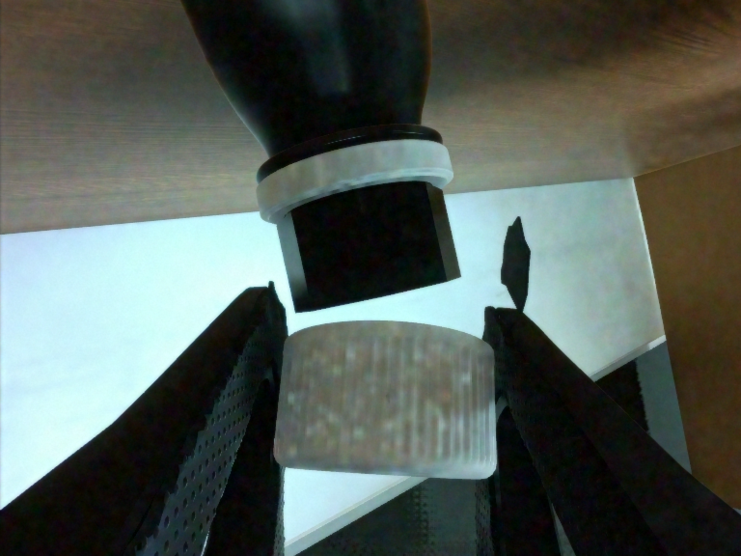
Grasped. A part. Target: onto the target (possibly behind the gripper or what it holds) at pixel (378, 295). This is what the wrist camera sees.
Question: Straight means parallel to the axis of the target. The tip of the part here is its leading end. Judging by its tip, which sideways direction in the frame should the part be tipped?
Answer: Left

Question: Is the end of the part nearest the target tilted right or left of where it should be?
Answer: right

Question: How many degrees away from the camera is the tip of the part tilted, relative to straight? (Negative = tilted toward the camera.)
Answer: 24°

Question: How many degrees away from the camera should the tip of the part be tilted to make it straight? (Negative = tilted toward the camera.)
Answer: -24°

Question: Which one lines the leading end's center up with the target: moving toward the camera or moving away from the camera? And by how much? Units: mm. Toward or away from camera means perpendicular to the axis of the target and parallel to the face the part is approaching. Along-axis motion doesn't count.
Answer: Hard to tell from this view: probably between 4.0 mm toward and 19.0 mm away. A closer look or another angle would help.
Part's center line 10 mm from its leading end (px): (385, 422)
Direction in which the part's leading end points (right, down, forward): [0.05, -0.92, 0.40]
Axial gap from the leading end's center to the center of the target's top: 8.6 mm
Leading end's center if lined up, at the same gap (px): (390, 351)
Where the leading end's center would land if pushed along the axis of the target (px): (375, 295)
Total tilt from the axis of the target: 27°
